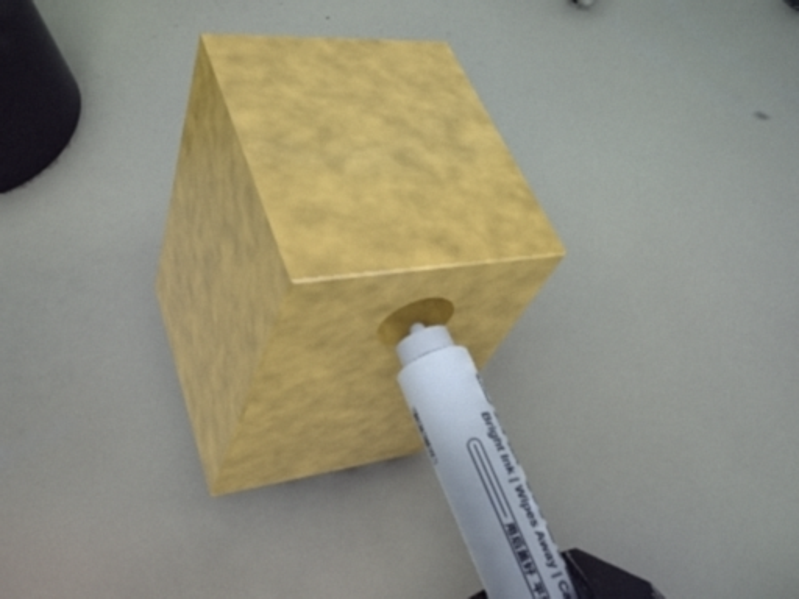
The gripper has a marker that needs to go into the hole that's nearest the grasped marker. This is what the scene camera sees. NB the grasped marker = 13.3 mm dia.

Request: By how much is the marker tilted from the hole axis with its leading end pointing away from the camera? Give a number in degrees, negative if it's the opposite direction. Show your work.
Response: Leading end at (414, 324)
30 mm back along its center line: (482, 479)
If it were straight, that would be at (480, 474)
The difference has a component of 6.5 px farther from the camera
At about 1.76 px/mm, that's 6.5 / 1.76 = 3.7 mm
Its rear end leans asin(3.7 / 30) = 7° that way, so its leading end points closer to the camera
Final answer: -7
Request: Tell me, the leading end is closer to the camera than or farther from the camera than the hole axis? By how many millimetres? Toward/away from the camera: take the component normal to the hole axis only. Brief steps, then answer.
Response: Leading end at (414, 324), hole at (415, 322)
Gap along the axis ≈ 2.4 mm
Pushed straight in, it lands at (410, 313)
Its miss has a component of 10.6 px closer to the camera
Scale that way ≈ 2.54 px/mm
Offset = 10.6 / 2.54 = 4.2 mm
Final answer: Closer, 4.2 mm
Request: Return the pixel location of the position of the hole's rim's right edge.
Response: (453, 305)
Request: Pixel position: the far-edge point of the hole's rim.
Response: (422, 339)
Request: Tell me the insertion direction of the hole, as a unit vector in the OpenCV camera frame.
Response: [-0.35, -0.80, 0.49]
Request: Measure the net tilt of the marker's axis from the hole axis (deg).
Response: 7 deg
